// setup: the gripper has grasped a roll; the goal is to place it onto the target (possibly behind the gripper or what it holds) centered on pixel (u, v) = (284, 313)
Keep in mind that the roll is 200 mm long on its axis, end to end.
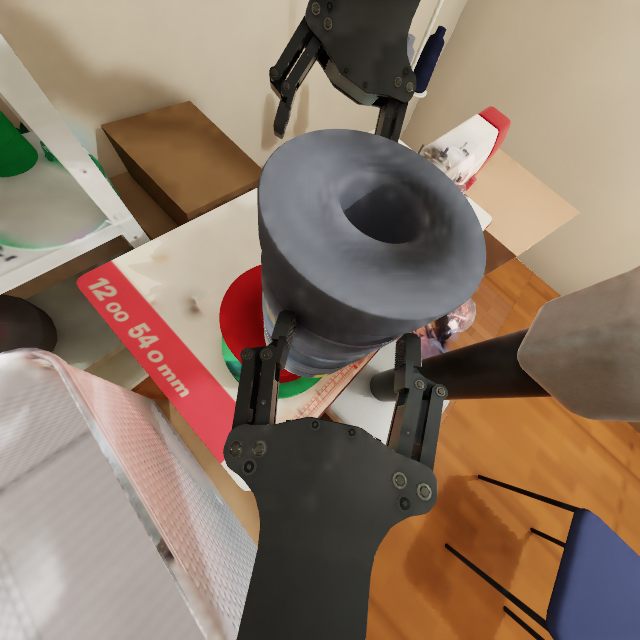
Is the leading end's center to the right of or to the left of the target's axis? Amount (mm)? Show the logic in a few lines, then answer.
Leading end at x=312, y=330, target at x=284, y=313
Gap along the axis ≈ 18.5 mm
Pushed straight on, it lands at x=309, y=334
Its miss has a component of 30.6 px to the right
Scale that way ≈ 0.72 px/mm
Offset = 30.6 / 0.72 = 42.5 mm
=> right, 42.5 mm

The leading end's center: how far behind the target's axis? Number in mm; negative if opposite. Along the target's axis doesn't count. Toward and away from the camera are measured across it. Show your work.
Leading end at x=312, y=330, target at x=284, y=313
Gap along the axis ≈ 18.5 mm
Pushed straight on, it lands at x=309, y=334
Its miss has a component of 11.9 px toward the viewer
Scale that way ≈ 0.67 px/mm
Offset = 11.9 / 0.67 = 17.8 mm
=> -17.8

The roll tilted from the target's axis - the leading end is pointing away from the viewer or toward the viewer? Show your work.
Leading end at x=312, y=330
50 mm back along its center line: x=320, y=315
If it were straight, that would be at x=319, y=316
The difference has a component of 1.2 px away from the viewer
At about 0.82 px/mm, that's 1.2 / 0.82 = 1.5 mm
Its top leans asin(1.5 / 50) = 2° that way, so its leading end points toward the viewer
=> toward

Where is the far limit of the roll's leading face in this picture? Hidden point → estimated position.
x=323, y=292

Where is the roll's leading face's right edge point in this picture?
x=355, y=344

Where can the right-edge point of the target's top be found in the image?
x=341, y=332

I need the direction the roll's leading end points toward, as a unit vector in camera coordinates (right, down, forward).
[-0.22, 0.37, 0.90]

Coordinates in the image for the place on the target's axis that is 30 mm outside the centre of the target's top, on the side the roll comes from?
x=285, y=304
